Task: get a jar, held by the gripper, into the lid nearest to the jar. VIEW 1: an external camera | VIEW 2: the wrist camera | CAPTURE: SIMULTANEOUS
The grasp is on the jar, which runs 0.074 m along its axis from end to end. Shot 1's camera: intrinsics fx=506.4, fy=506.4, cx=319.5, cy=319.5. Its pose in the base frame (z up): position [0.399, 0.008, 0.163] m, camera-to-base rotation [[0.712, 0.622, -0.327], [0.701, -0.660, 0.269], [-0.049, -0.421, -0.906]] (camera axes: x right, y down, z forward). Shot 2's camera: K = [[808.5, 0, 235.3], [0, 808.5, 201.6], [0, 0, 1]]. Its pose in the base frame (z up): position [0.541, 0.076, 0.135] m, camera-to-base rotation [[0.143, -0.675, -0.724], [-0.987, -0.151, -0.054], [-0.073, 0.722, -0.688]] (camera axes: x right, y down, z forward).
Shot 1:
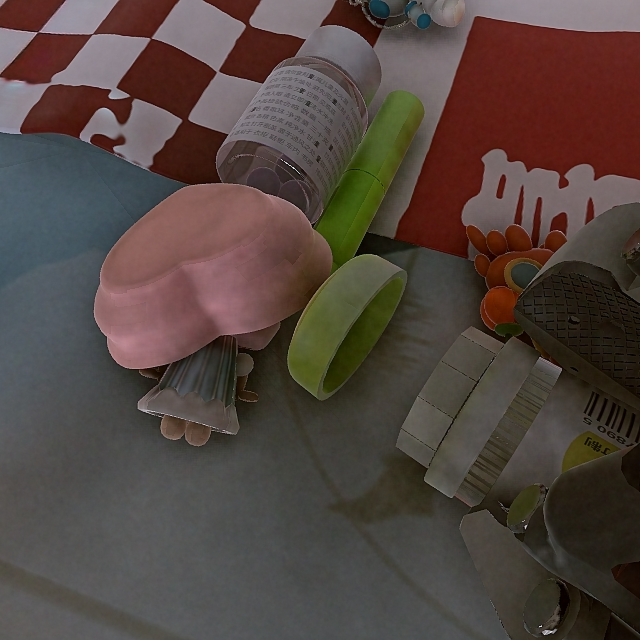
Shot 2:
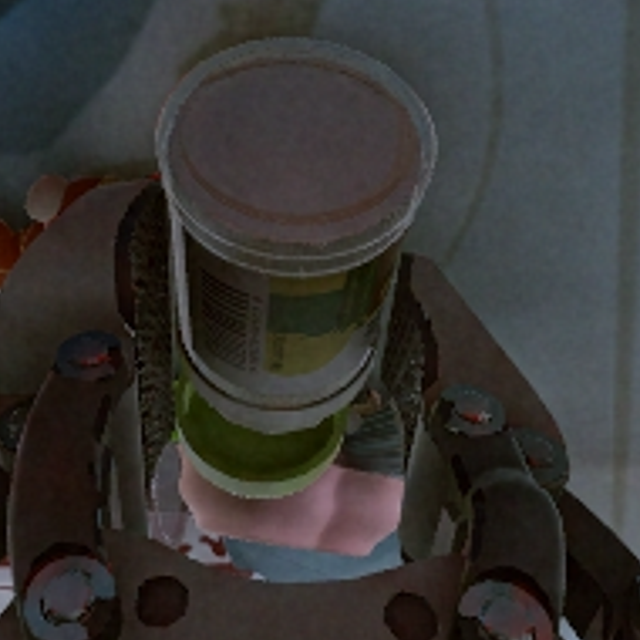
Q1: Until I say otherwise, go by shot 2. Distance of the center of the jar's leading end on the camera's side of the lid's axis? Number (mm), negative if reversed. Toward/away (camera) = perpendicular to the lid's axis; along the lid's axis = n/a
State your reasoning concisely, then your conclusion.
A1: Shot 2: leading end at [273, 354], lid at [261, 399]
Shot 1: leading end at [435, 388], lid at [364, 336]
Let g be the gap along the axis, d the offset away from shot 2's camera, and s the offset to the right in shot 2
s ≈ 1.8 mm
In shot 2 it looks 10.0 mm out along the axis: 0.5 g + 0.86 d - 0.01 s = 10.0
In shot 1 it looks 22.8 mm out along the axis: 0.98 g + 0.19 d - 0.07 s = 22.8
Solving: g = 23.8 mm, d = -2.2 mm
Answer: 2.2

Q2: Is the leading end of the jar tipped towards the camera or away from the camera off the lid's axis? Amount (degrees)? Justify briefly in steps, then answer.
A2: Leading end at [273, 354]
50 mm back along its center line: [286, 221]
If it were straight, that would be at [288, 199]
The difference has a component of 20.9 px towards the camera
At about 4.1 px/mm, that's 20.9 / 4.1 = 5.1 mm
Its rear end leans asin(5.1 / 50) = 6° that way, so its leading end points away from the camera
Answer: 6 deg away

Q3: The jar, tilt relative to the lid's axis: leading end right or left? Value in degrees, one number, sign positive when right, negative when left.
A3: 0

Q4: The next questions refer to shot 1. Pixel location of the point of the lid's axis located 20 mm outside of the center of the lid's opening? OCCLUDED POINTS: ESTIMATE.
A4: [424, 377]

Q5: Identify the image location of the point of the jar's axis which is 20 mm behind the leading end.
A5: [505, 431]

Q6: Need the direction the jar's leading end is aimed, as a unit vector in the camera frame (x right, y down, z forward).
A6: [-0.79, -0.49, 0.38]

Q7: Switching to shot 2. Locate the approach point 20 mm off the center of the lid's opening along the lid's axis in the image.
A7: [265, 354]

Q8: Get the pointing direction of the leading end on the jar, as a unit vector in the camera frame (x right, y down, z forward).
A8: [-0.01, 0.61, 0.79]

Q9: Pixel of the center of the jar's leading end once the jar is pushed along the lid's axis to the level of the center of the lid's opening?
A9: [268, 408]

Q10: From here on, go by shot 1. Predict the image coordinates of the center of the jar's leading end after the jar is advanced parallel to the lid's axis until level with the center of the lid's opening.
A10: [360, 338]

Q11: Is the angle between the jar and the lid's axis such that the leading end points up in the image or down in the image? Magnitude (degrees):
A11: 2 deg down

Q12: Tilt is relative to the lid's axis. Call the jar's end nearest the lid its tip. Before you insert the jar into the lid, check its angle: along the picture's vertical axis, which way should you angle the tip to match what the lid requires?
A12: Up
